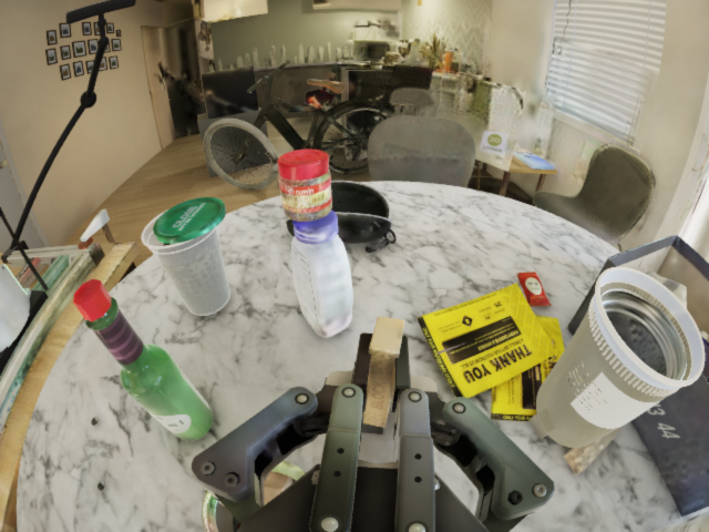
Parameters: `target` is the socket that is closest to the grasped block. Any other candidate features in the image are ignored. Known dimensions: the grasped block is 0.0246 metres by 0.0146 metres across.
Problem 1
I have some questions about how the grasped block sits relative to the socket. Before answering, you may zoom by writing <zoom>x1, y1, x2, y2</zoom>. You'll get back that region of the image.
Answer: <zoom>300, 300, 480, 480</zoom>
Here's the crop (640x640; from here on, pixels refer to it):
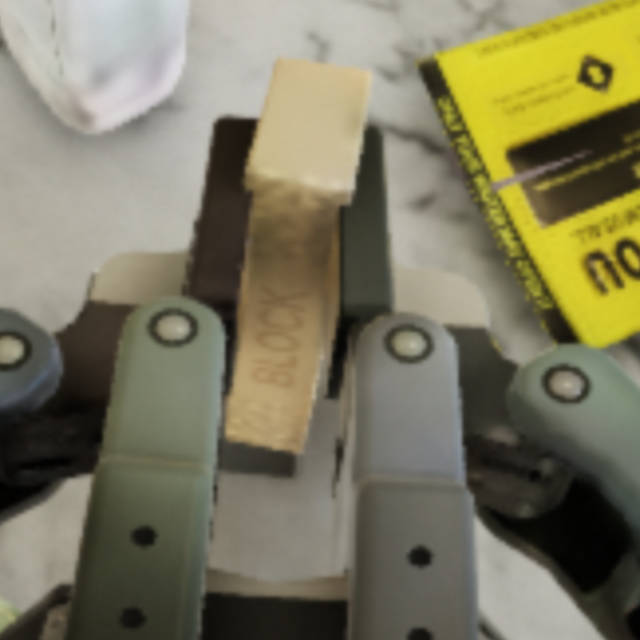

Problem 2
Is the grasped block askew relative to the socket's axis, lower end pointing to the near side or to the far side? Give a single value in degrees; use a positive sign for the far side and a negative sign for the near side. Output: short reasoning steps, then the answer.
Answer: If it were straight, the grasped block would be seen about 24° from end-on
It's seen about 31° from end-on
Its rear end leans 31 - 24 = 7° to the far side, so its lower end points to the near side
Answer: -7

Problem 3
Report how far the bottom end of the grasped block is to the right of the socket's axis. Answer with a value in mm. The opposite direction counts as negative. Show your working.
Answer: Lower end at (275, 394), socket at (257, 407)
Gap along the axis ≈ 17.4 mm
Pushed straight in, it lands at (270, 427)
Its miss has a component of 15.3 px right
Scale that way ≈ 4.92 px/mm
Offset = 15.3 / 4.92 = 3.1 mm
Answer: 3.1

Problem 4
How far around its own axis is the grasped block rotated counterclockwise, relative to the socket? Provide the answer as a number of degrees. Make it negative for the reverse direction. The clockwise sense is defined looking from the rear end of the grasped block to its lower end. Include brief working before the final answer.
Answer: Across its lower end, its midline runs from (237, 386) to (313, 400)
Matched to the socket, that would run from (236, 390) to (314, 397)
So it's rolled about 7° clockwise
Answer: -7

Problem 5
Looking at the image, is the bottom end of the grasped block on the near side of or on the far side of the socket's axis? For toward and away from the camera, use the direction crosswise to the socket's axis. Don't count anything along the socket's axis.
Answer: near side

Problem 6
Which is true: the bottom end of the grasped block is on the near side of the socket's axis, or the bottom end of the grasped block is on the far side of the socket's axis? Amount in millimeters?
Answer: 4.2 mm to the near side

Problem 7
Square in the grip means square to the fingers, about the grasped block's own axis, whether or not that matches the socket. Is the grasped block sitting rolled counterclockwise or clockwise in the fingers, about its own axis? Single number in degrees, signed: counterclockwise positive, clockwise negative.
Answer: -8

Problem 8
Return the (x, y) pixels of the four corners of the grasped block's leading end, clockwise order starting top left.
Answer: (250, 336), (323, 349), (302, 455), (223, 440)

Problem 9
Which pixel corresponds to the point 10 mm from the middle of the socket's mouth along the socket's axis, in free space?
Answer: (259, 388)

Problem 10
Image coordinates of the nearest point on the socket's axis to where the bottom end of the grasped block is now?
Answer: (261, 372)
